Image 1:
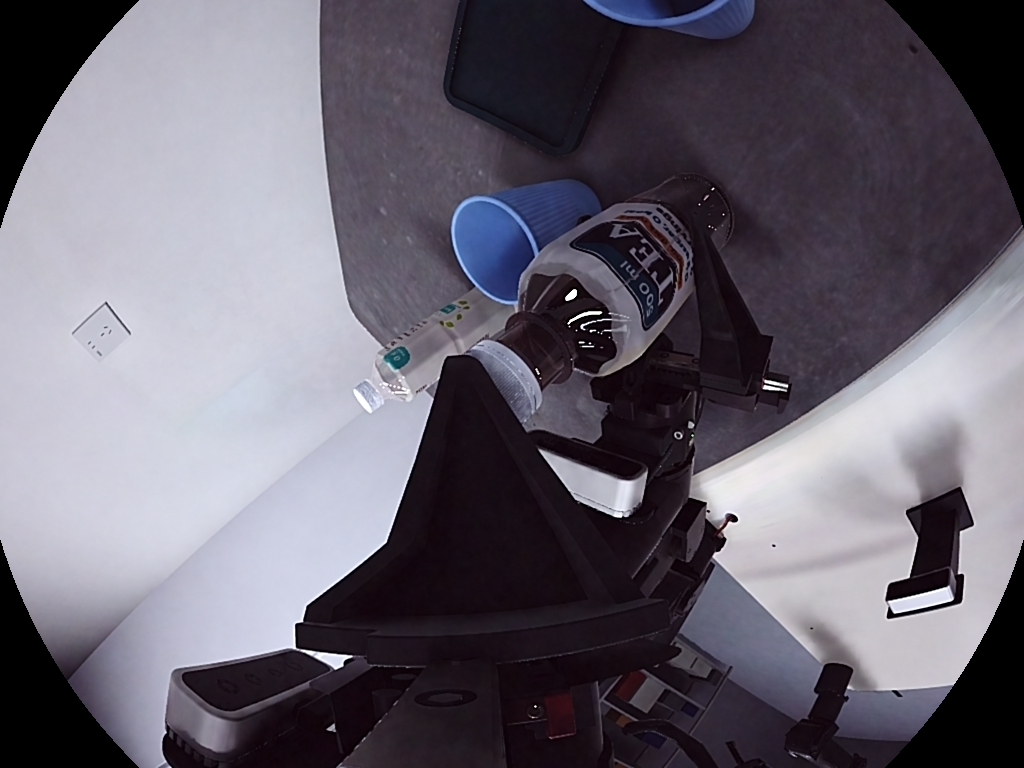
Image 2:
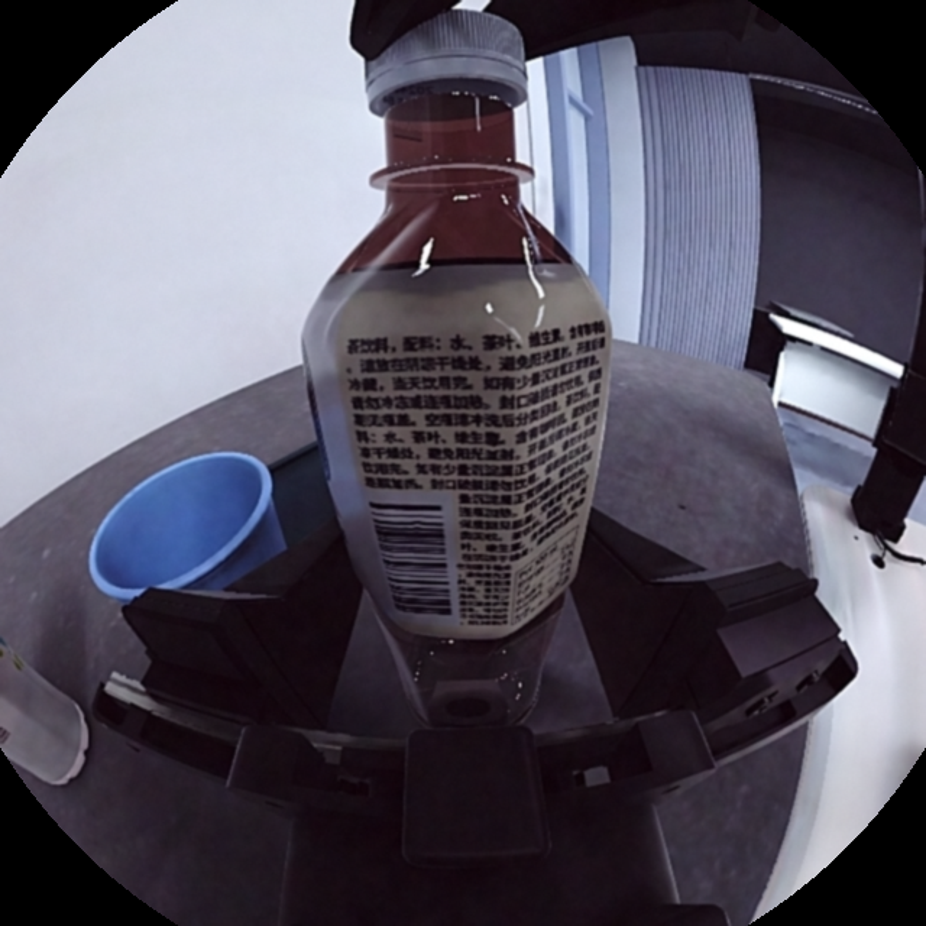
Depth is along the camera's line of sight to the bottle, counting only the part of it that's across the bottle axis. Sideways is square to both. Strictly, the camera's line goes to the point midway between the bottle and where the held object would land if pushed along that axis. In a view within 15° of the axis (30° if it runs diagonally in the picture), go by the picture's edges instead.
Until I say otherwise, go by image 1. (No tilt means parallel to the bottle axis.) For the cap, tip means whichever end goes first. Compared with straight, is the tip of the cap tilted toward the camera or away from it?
The tip is tilted 4° toward the camera.
